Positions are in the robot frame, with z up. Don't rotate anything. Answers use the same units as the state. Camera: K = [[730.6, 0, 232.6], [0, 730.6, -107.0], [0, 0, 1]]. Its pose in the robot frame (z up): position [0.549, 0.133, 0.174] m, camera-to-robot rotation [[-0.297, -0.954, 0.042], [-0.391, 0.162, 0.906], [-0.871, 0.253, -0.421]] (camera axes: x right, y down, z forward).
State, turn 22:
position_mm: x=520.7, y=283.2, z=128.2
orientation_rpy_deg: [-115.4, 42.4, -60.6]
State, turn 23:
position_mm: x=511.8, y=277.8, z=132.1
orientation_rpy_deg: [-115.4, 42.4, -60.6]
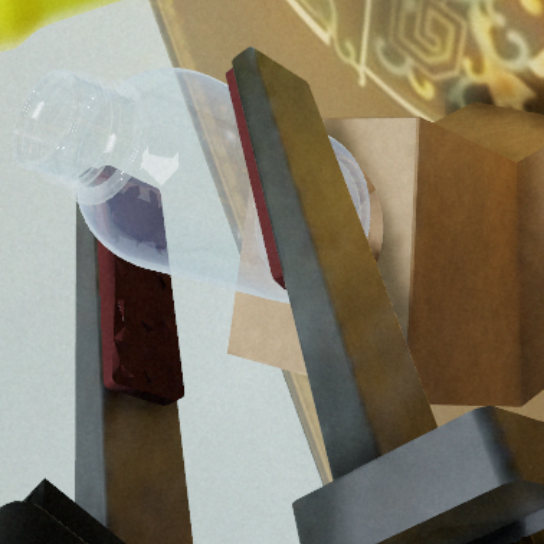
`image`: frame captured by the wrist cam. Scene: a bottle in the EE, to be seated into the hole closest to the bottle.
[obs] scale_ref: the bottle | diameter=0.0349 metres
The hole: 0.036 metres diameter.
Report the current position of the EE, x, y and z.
x=511.8, y=277.8, z=132.1
